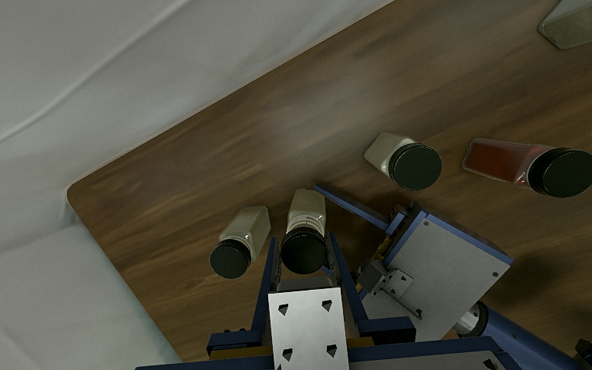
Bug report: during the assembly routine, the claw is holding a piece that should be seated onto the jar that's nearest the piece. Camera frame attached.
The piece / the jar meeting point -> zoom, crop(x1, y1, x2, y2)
crop(270, 190, 370, 290)
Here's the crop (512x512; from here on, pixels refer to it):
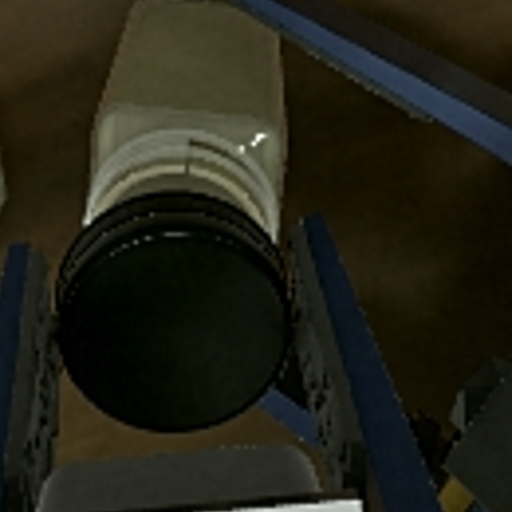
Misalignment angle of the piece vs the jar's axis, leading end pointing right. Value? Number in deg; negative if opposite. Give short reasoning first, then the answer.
Leading end at (171, 294)
10 mm back along its center line: (175, 326)
If it were straight, that would be at (167, 327)
The difference has a component of 7.1 px right
At about 5.93 px/mm, that's 7.1 / 5.93 = 1.2 mm
Its back end leans asin(1.2 / 10) = 7° that way, so its leading end points left
Final answer: -7
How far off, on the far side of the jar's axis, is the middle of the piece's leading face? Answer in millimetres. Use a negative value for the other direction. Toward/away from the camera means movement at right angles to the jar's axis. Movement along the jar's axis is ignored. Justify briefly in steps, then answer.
Leading end at (171, 294), jar at (178, 248)
Gap along the axis ≈ 17.5 mm
Pushed straight on, it lands at (177, 245)
Its miss has a component of 3.1 px to the near side
Scale that way ≈ 4.64 px/mm
Offset = 3.1 / 4.64 = 0.7 mm
Final answer: -0.7
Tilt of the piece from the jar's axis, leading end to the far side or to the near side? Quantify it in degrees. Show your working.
If it were straight, the piece would be seen about 32° from end-on
It's seen about 31° from end-on
Its back end leans 32 - 31 = 1° to the near side, so its leading end points to the far side
Final answer: far side, 1°
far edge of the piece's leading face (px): (160, 395)
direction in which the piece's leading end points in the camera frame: [-0.02, -0.27, 0.96]
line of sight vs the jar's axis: 30°
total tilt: 7°
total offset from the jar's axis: 0.7 mm
